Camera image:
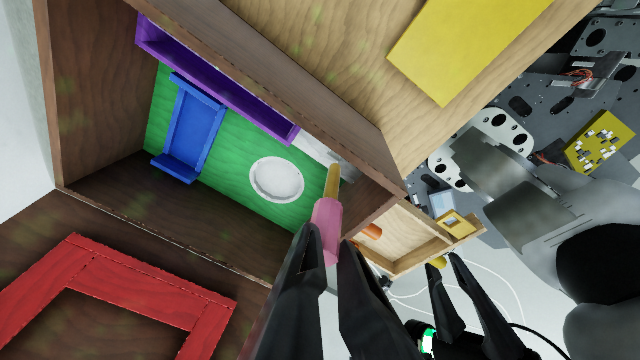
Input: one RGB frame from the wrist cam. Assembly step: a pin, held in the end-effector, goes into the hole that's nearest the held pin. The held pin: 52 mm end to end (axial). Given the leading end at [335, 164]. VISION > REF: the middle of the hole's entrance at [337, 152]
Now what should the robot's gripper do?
Swing the pin's rear end 2° right and 8° towards the camera, pivoting on its leading end. Move the pin 1 mm right and 2 mm towards the camera. Then guide it straight in.
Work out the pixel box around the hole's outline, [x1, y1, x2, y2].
[327, 142, 348, 161]
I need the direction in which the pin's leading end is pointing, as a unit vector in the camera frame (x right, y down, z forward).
[0.15, -0.64, 0.75]
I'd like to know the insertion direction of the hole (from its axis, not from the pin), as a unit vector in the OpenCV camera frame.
[0.11, -0.54, 0.83]
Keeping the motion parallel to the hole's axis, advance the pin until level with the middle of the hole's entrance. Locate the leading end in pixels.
[336, 155]
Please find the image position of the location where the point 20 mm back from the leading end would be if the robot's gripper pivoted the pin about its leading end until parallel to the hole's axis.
[333, 186]
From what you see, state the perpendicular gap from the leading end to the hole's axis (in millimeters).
2
